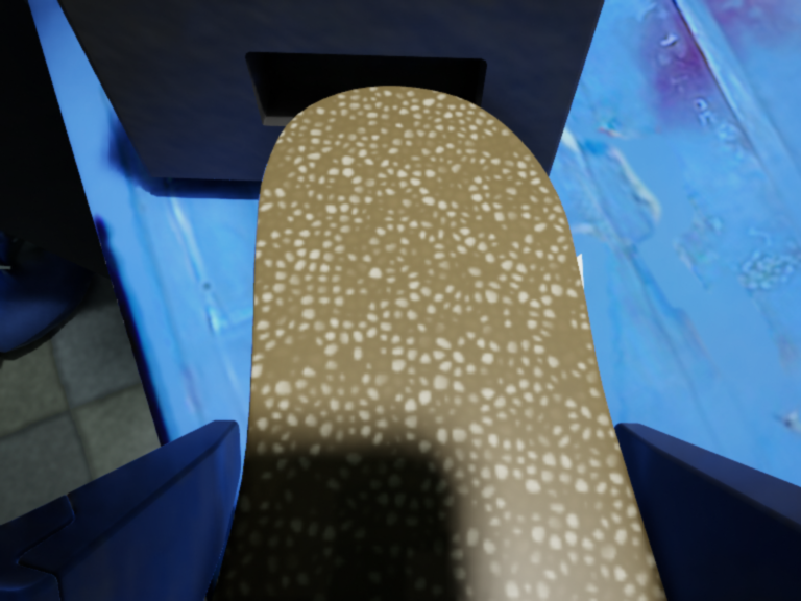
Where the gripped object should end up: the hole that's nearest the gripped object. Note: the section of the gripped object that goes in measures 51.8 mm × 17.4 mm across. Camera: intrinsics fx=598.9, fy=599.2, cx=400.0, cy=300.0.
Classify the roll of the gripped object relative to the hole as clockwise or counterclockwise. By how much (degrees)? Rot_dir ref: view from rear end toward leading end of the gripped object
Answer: Clockwise, 3°
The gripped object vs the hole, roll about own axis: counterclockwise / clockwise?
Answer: Clockwise
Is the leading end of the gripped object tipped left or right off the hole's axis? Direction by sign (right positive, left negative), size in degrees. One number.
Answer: -1
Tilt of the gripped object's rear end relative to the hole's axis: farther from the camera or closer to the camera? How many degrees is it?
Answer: 0°
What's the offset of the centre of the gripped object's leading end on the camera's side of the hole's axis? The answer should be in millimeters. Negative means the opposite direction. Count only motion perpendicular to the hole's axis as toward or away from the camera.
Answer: -2
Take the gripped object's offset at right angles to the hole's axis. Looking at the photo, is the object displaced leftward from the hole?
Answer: No
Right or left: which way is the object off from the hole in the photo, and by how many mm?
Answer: Right, 9 mm
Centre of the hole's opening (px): (367, 94)
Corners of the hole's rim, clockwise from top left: (243, 51), (488, 58), (476, 132), (262, 125)
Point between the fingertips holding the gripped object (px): (415, 450)
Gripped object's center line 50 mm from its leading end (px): (397, 279)
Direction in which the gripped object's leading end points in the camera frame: [0.02, -0.86, 0.51]
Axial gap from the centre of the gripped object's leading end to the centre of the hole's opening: 3 mm
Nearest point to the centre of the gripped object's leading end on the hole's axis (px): (366, 103)
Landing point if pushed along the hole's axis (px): (401, 103)
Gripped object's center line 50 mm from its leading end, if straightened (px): (391, 279)
